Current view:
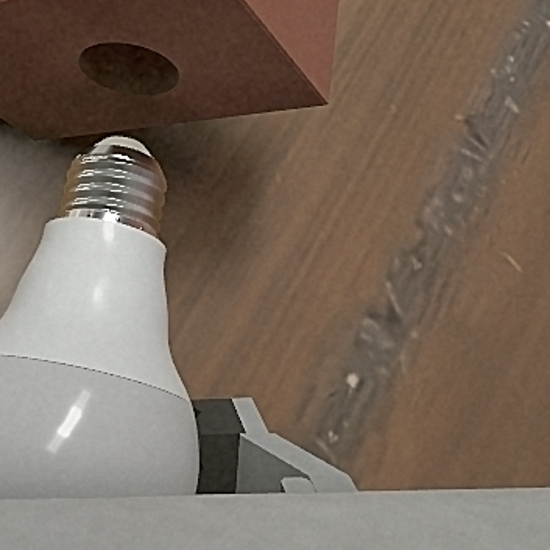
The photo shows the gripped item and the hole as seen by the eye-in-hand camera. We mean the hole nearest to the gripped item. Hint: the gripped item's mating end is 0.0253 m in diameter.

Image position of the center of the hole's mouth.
(128, 70)

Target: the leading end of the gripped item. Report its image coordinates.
(125, 139)

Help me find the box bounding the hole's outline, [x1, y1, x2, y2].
[78, 42, 179, 95]

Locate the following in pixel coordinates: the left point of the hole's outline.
(78, 60)

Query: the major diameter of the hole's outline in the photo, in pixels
103

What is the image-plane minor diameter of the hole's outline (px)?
49

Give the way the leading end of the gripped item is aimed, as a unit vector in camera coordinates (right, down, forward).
[0.19, -0.90, 0.40]

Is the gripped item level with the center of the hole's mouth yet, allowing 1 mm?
No

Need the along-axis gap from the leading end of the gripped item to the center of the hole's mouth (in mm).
17

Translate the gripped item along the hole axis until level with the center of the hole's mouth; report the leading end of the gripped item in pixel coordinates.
(137, 82)

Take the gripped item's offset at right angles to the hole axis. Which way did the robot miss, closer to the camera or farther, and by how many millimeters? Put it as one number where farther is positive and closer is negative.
+5 mm

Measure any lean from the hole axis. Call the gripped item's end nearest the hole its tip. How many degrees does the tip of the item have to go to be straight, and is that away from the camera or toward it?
1.6°, toward the camera

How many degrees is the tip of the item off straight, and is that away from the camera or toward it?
1.6°, away from the camera

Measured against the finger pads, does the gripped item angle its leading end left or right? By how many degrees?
12.3 deg right
